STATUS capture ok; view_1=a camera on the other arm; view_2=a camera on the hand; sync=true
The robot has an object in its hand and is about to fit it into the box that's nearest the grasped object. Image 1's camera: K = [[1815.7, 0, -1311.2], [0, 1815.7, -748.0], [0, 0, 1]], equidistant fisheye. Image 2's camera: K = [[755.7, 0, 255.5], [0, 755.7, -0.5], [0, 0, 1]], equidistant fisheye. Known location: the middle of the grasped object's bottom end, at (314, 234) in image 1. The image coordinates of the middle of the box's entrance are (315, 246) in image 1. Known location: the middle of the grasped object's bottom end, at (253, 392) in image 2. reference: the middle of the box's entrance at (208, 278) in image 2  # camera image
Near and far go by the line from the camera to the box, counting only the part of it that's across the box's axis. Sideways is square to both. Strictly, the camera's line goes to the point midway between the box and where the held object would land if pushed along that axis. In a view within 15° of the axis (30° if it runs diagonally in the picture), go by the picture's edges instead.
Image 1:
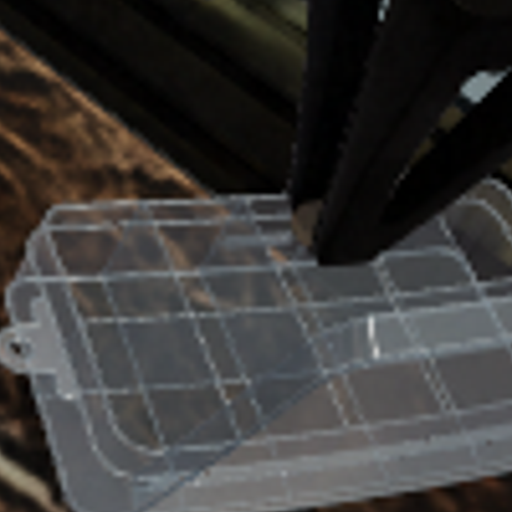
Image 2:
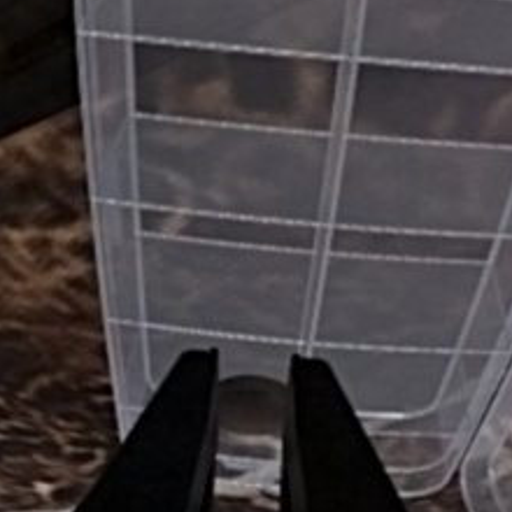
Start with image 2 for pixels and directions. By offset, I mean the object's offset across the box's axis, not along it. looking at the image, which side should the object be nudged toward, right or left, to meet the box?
left
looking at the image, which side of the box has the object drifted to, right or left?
right
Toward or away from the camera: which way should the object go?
Toward the camera
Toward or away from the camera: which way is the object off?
Away from the camera
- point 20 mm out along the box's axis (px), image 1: (363, 167)
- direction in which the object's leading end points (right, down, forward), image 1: [-0.01, 0.95, 0.30]
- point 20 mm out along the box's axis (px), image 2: (185, 396)
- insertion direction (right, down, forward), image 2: [0.09, -0.43, 0.90]
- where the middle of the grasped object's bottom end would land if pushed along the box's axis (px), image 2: (260, 333)
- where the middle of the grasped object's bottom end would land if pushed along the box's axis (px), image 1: (287, 277)
